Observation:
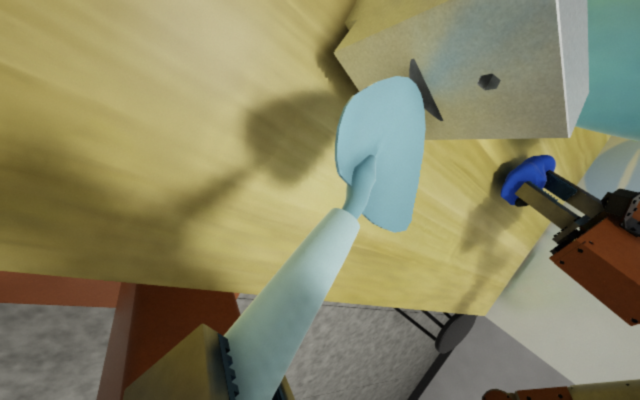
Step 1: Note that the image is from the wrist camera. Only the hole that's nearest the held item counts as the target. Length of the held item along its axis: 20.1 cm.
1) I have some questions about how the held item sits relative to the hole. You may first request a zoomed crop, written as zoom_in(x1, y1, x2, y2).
zoom_in(230, 0, 600, 370)
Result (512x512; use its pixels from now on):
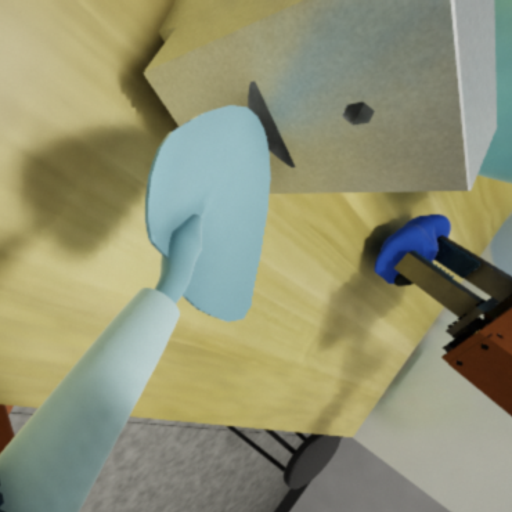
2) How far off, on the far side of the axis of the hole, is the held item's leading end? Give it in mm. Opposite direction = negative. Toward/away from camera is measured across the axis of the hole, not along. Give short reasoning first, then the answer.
Leading end at (263, 132), hole at (265, 129)
Gap along the axis ≈ 2.0 mm
Pushed straight in, it lands at (265, 129)
Its miss has a component of 0.4 px nearer to the camera
Scale that way ≈ 1.69 px/mm
Offset = 0.4 / 1.69 = 0.2 mm
=> -0.2
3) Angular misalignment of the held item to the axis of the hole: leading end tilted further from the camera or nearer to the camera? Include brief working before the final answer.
If it were straight, the held item would be seen about 49° from end-on
It's seen about 32° from end-on
Its back end leans 49 - 32 = 17° nearer to the camera, so its leading end points further from the camera
=> Further
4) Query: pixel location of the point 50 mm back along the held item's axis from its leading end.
(217, 198)
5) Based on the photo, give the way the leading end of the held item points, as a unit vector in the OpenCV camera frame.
[0.54, -0.69, 0.48]
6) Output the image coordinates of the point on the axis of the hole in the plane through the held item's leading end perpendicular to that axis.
(263, 133)
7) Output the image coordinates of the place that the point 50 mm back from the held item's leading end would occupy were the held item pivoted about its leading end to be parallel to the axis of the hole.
(210, 220)
